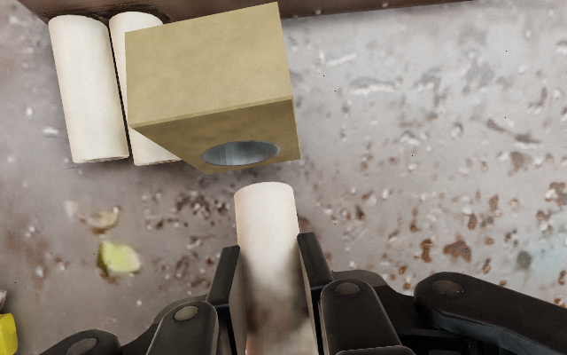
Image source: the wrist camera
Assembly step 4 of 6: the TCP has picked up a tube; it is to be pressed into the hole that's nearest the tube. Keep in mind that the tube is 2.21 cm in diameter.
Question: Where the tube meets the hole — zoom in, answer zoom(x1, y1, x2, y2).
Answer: zoom(140, 55, 440, 355)
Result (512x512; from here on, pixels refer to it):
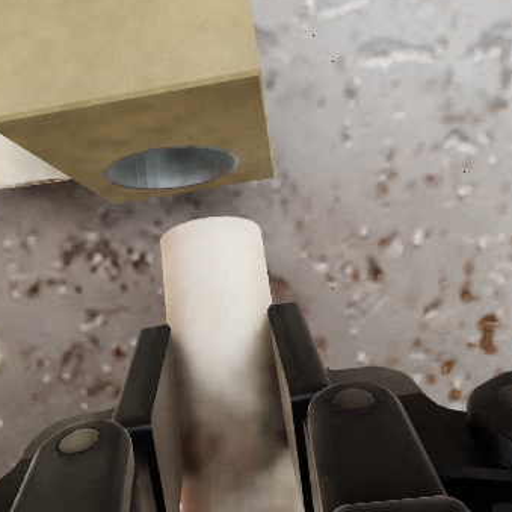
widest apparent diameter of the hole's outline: 126 px
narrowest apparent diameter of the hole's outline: 38 px
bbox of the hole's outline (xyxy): [109, 147, 235, 188]
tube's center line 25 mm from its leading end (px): (224, 349)
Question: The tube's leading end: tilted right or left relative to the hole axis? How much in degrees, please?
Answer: right, 1 degree
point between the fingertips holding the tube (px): (226, 359)
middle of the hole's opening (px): (173, 170)
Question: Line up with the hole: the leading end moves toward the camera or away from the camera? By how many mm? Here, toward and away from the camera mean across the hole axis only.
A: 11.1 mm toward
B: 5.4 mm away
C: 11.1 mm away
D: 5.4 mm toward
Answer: A
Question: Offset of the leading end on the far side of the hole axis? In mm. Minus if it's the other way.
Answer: 11.1
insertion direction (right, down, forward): [-0.14, -0.97, 0.22]
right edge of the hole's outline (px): (234, 162)
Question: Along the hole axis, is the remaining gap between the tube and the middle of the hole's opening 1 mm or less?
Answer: no
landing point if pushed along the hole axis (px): (203, 181)
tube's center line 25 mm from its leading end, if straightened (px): (226, 350)
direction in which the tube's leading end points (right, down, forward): [-0.14, -0.92, 0.37]
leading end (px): (210, 234)
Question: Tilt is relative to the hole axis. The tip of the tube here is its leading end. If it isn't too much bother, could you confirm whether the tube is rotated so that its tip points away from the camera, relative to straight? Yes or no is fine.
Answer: Yes
